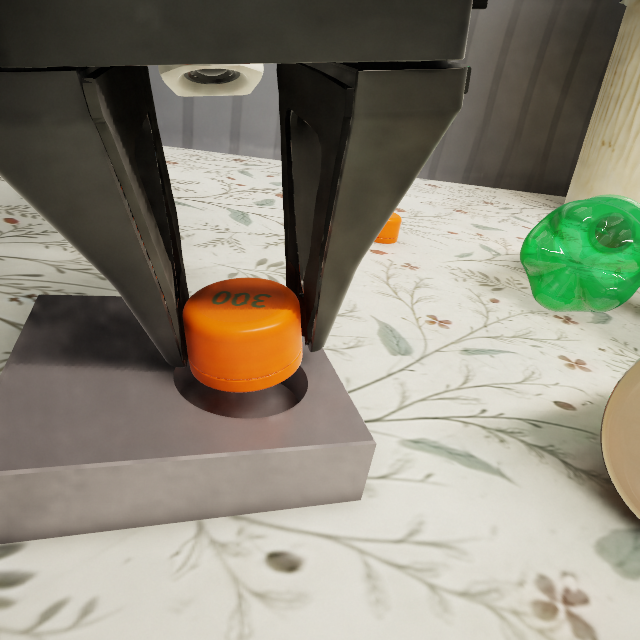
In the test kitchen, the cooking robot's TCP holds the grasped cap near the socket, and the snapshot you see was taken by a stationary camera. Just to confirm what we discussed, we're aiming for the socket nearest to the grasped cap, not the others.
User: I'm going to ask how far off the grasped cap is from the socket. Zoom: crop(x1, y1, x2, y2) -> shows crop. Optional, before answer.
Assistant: crop(120, 230, 360, 470)
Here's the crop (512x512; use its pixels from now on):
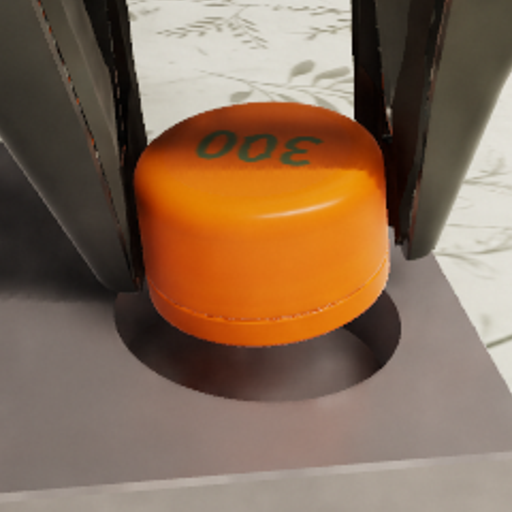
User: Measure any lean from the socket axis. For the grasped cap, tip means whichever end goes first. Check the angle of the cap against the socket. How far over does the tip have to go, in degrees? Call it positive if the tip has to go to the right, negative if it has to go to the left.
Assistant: -10°
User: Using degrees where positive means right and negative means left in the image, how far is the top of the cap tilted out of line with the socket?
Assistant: -10°
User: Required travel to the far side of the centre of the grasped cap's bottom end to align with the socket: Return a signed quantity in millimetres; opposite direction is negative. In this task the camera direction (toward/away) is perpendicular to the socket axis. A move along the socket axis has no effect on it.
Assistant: -1.9
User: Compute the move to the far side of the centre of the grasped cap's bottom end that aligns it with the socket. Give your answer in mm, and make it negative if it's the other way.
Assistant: -1.9
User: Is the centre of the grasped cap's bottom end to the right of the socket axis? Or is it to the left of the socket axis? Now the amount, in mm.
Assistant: 0.6 mm right
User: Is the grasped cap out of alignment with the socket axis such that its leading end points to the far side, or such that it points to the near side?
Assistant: far side
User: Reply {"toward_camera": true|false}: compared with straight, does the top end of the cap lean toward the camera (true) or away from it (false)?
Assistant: {"toward_camera": true}
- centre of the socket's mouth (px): (261, 311)
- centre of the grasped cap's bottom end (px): (270, 271)
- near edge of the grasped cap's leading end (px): (264, 348)
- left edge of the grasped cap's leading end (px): (150, 275)
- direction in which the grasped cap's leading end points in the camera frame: [0.00, 0.85, 0.52]
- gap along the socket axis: 5.0 mm
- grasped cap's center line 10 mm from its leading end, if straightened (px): (278, 202)
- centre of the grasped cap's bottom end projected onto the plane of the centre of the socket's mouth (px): (267, 303)
